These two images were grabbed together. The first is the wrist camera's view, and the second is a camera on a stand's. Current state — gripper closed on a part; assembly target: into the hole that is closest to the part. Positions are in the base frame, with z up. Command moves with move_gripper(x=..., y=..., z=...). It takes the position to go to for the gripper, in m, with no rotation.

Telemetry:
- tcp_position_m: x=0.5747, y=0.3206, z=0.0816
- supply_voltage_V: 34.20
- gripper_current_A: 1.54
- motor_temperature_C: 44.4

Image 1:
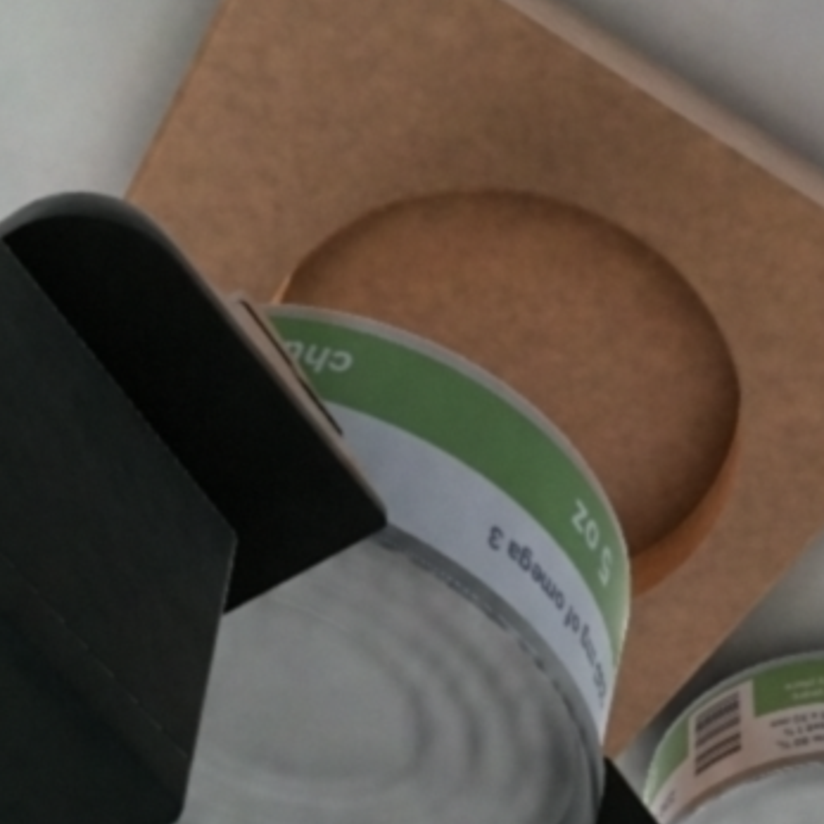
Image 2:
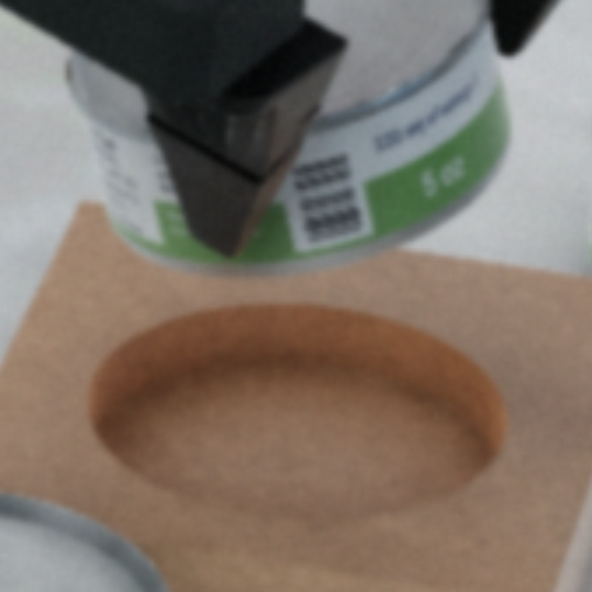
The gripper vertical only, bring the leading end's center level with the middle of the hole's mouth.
move_gripper(x=0.5747, y=0.3206, z=0.0377)
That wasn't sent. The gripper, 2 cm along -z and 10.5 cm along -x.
move_gripper(x=0.4697, y=0.3206, z=0.0616)
